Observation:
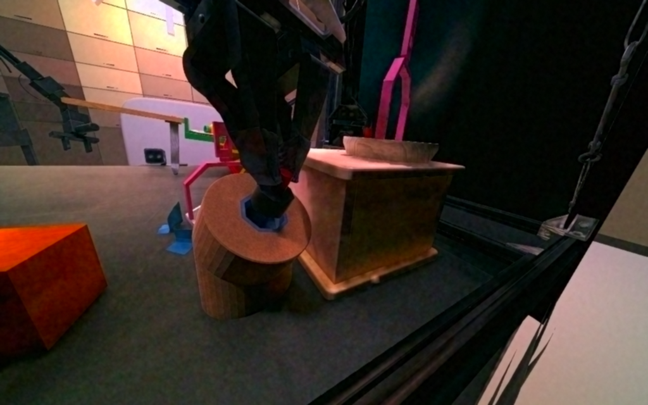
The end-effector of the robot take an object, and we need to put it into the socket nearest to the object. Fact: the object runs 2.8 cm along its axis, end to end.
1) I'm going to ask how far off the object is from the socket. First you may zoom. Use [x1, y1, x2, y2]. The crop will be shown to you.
[210, 150, 310, 250]
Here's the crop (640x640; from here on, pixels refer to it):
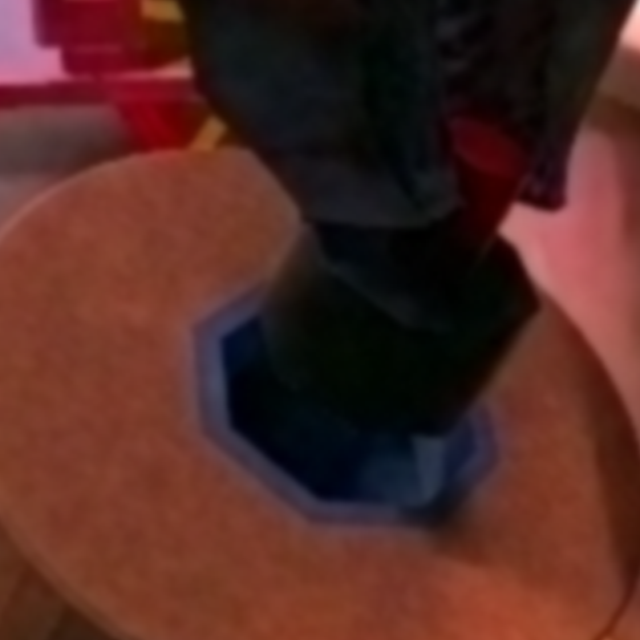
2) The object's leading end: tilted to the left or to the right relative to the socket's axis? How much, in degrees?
3° right
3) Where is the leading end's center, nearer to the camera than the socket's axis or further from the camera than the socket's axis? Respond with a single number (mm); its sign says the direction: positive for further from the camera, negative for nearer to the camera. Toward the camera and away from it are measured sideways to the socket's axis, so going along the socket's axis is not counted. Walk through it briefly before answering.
Leading end at (374, 354), socket at (353, 396)
Gap along the axis ≈ 7.3 mm
Pushed straight in, it lands at (347, 395)
Its miss has a component of 1.6 px nearer to the camera
Scale that way ≈ 6.59 px/mm
Offset = 1.6 / 6.59 = 0.2 mm
=> -0.2
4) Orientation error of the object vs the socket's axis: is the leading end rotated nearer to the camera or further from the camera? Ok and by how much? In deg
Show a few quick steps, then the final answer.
If it were straight, the object would be seen about 46° from end-on
It's seen about 53° from end-on
Its tail end leans 53 - 46 = 7° further from the camera, so its leading end points nearer to the camera
=> 7° nearer
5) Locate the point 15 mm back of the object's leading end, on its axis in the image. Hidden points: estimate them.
(431, 250)
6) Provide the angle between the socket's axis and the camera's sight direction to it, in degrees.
44
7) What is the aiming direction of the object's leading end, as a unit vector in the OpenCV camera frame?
[-0.52, 0.71, 0.47]
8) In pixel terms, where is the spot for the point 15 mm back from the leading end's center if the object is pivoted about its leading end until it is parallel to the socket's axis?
(433, 262)
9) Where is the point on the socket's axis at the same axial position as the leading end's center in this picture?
(380, 356)
